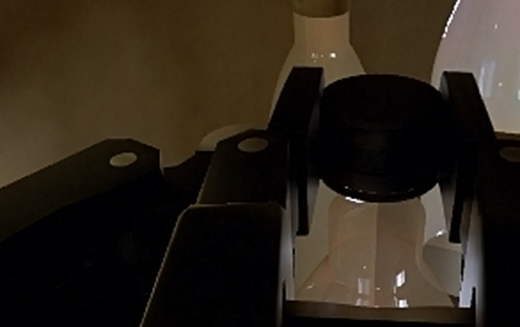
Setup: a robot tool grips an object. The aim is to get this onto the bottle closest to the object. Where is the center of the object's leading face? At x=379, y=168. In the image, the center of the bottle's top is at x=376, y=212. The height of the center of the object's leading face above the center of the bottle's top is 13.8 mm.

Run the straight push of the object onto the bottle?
Not yet. Swing the object's tail end 4° to the near side, pivoting on its lower end. Then push it straight on.
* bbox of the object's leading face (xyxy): [317, 139, 441, 203]
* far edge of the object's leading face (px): x=380, y=139
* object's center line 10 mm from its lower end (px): x=380, y=131
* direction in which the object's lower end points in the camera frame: [-0.03, 0.88, 0.47]
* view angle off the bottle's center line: 50°
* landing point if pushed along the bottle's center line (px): x=377, y=212
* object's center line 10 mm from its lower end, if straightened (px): x=380, y=132
